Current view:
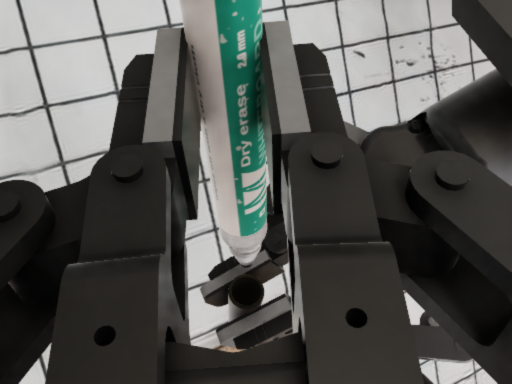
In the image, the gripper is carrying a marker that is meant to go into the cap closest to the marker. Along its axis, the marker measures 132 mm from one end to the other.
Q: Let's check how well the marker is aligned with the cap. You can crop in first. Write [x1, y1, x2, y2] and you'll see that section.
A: [170, 240, 310, 380]
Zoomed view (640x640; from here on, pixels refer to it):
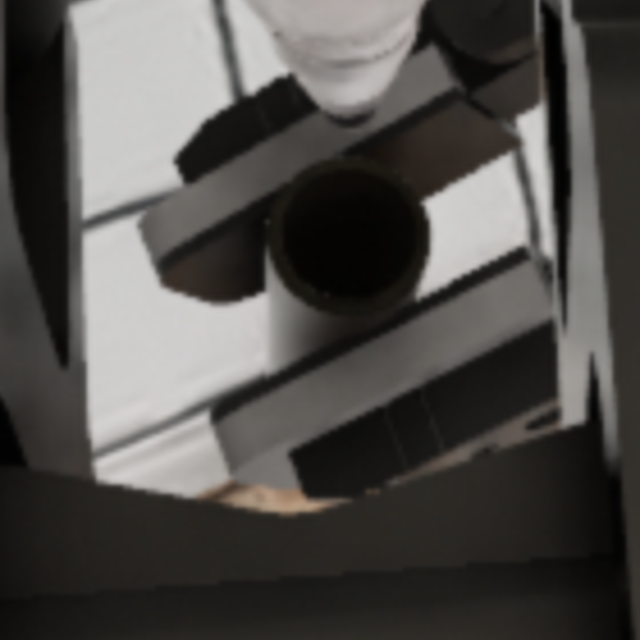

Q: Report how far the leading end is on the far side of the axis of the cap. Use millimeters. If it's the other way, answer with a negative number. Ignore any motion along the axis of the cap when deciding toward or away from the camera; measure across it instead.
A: -4.7

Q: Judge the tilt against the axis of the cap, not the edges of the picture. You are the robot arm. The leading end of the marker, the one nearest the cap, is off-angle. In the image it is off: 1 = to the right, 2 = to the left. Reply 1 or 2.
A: 1

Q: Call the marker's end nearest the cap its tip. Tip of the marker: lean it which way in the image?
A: Left

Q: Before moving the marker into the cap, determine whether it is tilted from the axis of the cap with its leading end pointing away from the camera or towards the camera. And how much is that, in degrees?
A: 3° towards
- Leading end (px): (352, 123)
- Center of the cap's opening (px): (349, 232)
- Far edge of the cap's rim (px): (358, 169)
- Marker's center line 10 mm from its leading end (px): (346, 66)
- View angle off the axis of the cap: 20°
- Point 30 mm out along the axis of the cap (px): (368, 110)
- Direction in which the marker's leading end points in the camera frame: [0.03, 0.56, 0.83]
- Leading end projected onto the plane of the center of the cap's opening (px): (330, 277)
